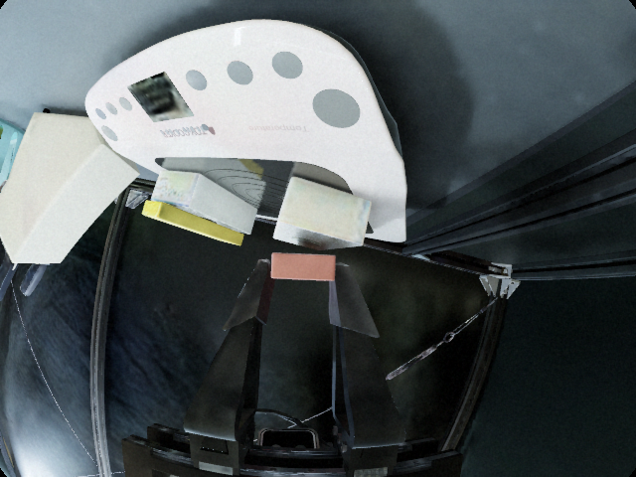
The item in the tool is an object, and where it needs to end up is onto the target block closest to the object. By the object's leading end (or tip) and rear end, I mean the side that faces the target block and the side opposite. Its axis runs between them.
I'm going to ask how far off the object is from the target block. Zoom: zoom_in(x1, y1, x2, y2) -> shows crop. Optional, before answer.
zoom_in(240, 180, 410, 350)
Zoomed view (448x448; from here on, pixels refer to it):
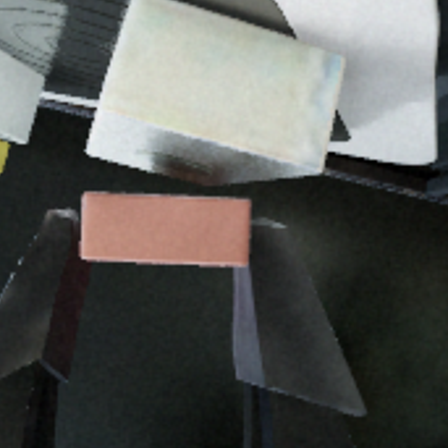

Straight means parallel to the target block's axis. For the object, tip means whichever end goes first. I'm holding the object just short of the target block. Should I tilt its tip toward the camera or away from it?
Away from the camera.

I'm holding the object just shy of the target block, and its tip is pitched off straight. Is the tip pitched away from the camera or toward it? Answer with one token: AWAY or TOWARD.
TOWARD

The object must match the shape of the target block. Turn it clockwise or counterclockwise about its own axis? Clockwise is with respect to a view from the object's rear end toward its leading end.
Clockwise

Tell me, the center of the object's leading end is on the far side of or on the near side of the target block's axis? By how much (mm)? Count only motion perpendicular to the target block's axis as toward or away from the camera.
Unclear from this view: somewhere between 12.0 mm to the near side and 9.0 mm to the far side. A closer look or another angle would help.

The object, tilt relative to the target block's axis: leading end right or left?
Left

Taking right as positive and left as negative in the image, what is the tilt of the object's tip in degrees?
-12°

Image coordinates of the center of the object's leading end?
(167, 193)

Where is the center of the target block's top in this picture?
(174, 165)

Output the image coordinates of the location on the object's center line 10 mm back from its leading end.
(165, 244)

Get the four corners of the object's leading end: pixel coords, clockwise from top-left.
(81, 188), (252, 195), (217, 196), (118, 192)

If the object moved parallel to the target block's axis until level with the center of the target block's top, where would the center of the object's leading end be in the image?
(174, 164)

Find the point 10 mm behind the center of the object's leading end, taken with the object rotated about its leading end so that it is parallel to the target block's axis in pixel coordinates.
(155, 242)

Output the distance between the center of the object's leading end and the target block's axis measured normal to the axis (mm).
2.0 mm
